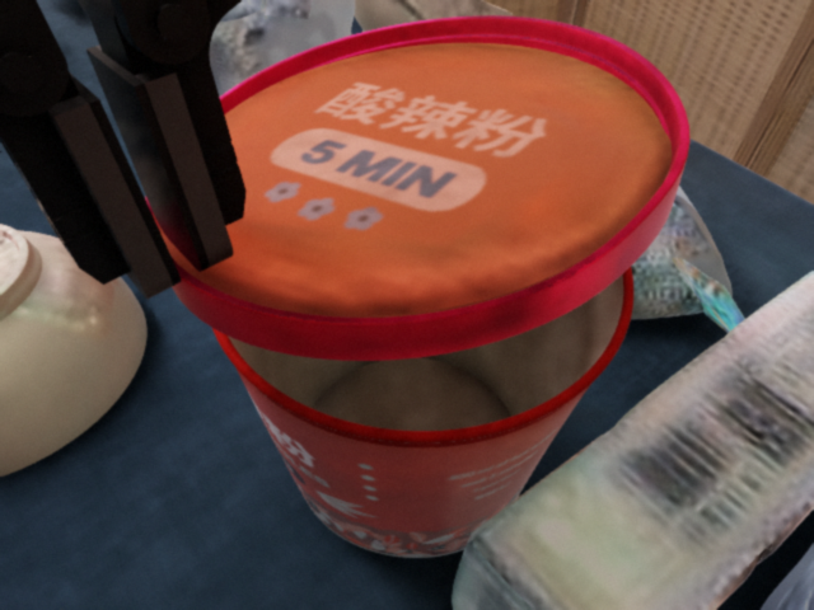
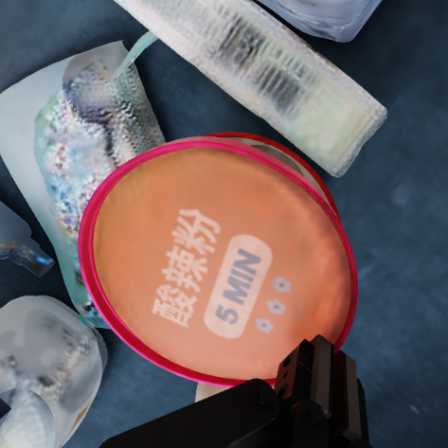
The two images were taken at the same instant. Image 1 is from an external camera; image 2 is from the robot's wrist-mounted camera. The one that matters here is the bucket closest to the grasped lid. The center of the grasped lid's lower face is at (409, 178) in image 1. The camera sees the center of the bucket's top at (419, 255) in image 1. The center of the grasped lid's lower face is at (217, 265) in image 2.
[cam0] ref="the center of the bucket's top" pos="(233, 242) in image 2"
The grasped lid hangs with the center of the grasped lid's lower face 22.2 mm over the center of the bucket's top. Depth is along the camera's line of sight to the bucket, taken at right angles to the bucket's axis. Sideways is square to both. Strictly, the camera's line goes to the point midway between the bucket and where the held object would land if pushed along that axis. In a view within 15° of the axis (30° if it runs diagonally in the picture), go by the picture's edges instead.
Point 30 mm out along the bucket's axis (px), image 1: (423, 162)
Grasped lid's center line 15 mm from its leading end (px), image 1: (402, 121)
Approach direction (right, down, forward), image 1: [-0.01, 0.65, 0.76]
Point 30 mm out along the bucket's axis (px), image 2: (220, 264)
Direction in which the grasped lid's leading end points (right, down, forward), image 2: [0.23, -0.30, 0.93]
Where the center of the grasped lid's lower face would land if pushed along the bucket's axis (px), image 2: (227, 248)
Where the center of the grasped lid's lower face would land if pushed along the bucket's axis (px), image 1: (408, 244)
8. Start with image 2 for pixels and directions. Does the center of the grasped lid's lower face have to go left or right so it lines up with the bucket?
Right
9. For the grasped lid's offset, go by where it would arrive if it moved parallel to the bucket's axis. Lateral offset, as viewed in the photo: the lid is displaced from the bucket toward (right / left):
Left
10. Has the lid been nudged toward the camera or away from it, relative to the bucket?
Away from it
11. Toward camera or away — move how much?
4.8 mm toward the camera.
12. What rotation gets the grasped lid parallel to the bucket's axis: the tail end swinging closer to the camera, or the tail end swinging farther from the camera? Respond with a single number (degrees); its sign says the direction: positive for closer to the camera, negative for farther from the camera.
+10
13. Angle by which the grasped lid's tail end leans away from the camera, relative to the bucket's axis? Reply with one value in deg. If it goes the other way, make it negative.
+10
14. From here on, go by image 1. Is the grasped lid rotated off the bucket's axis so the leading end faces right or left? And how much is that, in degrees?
Right, 8°
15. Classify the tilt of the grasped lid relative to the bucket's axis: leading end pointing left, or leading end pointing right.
Right
